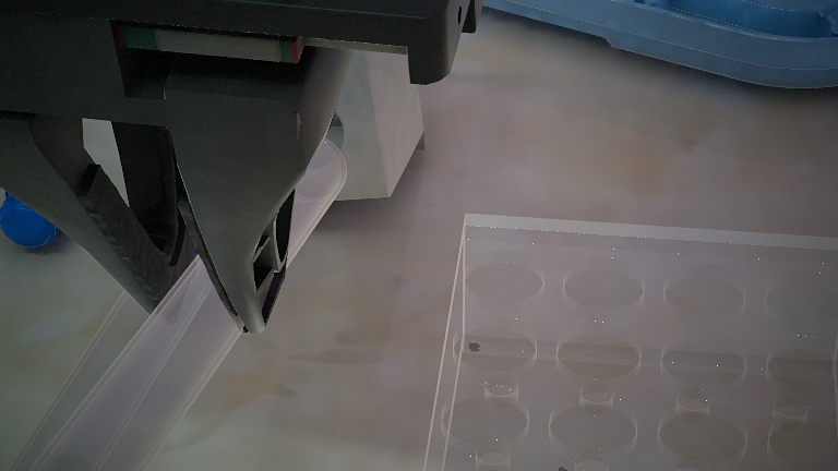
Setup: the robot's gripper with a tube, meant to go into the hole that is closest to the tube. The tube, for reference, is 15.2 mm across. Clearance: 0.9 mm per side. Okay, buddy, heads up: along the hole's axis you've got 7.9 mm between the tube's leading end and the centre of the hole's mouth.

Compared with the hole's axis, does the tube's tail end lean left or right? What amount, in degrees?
0°

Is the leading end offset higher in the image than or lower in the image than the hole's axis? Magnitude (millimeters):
4.8 mm lower

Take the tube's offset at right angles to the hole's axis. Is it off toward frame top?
No

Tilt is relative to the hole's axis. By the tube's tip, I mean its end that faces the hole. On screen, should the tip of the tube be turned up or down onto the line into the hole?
up
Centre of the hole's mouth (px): (305, 132)
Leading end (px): (311, 168)
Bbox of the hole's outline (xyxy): [266, 95, 344, 169]
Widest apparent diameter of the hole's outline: 80 px
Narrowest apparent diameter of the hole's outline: 71 px
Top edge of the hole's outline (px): (304, 95)
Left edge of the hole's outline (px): (266, 129)
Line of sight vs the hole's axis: 26°
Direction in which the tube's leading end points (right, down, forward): [0.19, -0.36, 0.91]
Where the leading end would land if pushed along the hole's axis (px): (320, 154)
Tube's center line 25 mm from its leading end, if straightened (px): (282, 215)
